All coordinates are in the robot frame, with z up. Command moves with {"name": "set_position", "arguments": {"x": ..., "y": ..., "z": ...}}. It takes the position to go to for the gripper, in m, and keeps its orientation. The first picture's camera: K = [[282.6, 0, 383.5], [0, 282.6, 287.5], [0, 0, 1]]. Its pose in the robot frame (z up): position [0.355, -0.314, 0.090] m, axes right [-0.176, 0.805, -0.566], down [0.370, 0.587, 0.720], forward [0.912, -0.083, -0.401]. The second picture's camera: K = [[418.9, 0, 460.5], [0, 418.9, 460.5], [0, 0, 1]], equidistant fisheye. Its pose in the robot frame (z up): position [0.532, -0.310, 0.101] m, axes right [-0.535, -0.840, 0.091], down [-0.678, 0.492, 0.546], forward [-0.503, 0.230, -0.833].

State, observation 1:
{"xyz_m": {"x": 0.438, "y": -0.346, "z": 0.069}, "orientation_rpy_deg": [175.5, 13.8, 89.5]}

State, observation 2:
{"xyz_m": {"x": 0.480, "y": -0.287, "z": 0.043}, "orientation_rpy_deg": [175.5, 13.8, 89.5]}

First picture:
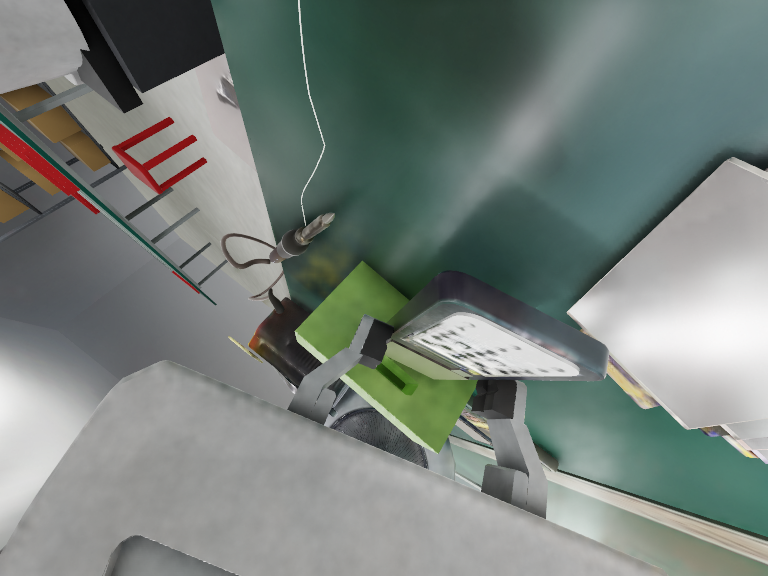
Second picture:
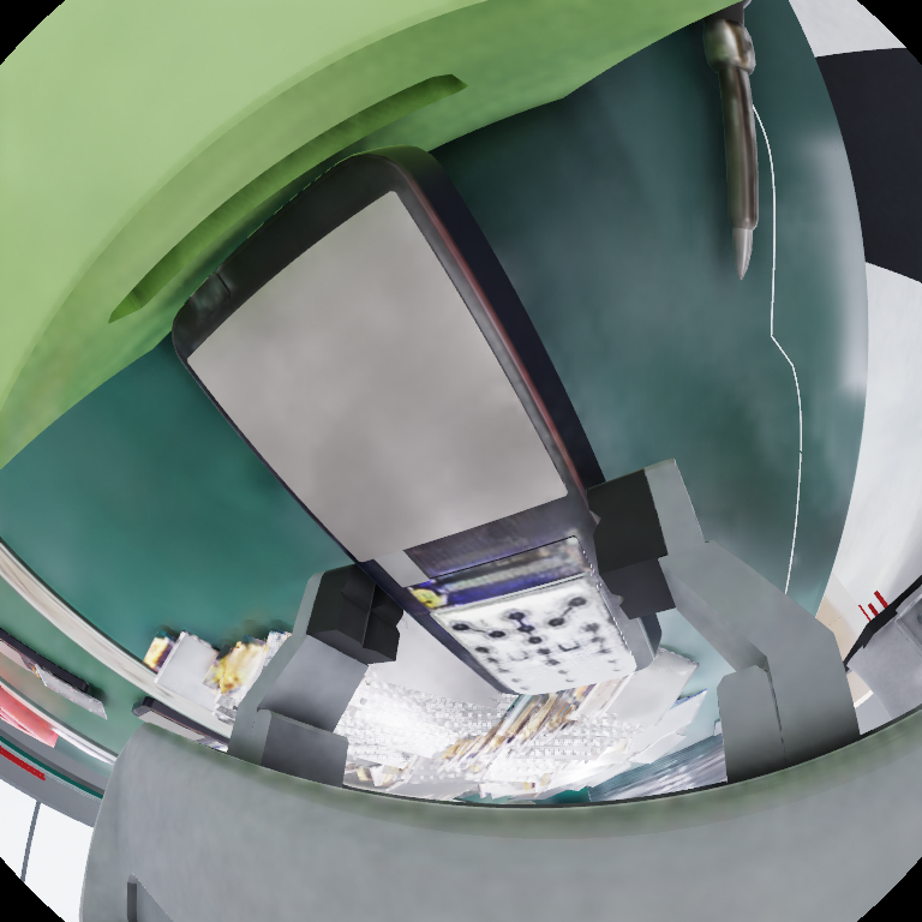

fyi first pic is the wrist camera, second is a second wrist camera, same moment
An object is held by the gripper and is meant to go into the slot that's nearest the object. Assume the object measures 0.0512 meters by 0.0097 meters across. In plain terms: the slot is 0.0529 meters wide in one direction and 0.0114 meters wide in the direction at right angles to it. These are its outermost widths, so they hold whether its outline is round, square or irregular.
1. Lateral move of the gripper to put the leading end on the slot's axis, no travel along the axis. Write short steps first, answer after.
Now at {"x": 0.480, "y": -0.287, "z": 0.043}
Move by {"x": -0.001, "y": -0.007, "z": 0.012}
x: 0.480 - 0.001 = 0.479
y: -0.287 - 0.007 = -0.294
z: 0.043 + 0.012 = 0.055
Final answer: {"name": "set_position", "arguments": {"x": 0.479, "y": -0.294, "z": 0.055}}
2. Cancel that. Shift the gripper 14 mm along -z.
{"name": "set_position", "arguments": {"x": 0.480, "y": -0.287, "z": 0.029}}
